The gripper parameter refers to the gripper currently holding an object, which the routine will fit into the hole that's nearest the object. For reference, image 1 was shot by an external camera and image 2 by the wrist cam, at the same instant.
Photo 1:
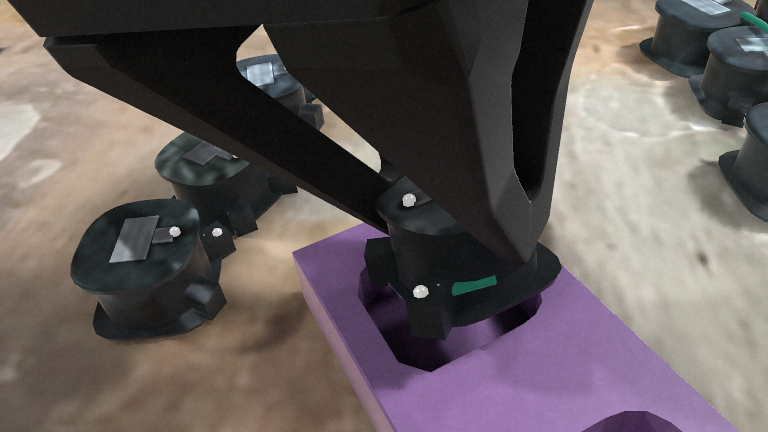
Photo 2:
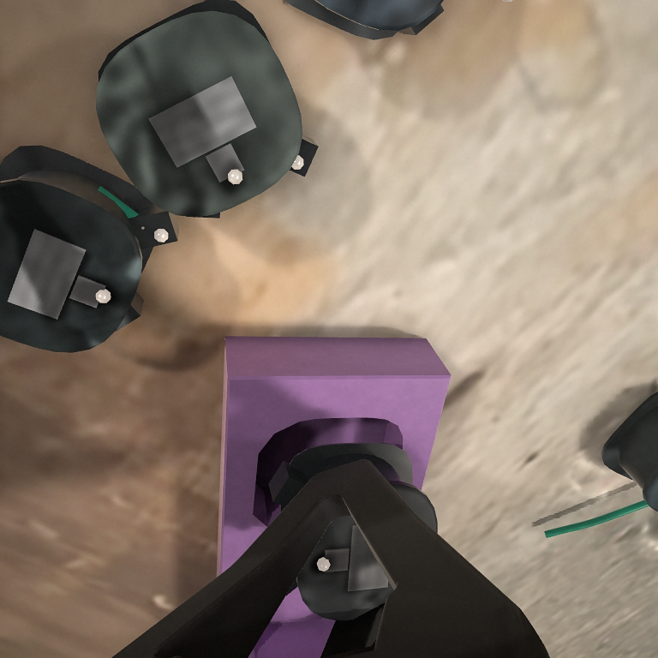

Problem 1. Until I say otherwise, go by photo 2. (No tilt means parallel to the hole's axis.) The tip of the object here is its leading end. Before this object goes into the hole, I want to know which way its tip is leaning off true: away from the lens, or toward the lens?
Away from the lens

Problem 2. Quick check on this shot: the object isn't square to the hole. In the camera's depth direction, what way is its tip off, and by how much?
Away from the camera, 14°

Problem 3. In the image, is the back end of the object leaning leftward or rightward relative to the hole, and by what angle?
Rightward, 6°

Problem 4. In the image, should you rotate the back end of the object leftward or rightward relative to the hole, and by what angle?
Leftward, 6°

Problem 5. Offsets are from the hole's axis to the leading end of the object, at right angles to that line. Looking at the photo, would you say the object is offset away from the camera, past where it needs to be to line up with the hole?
Yes
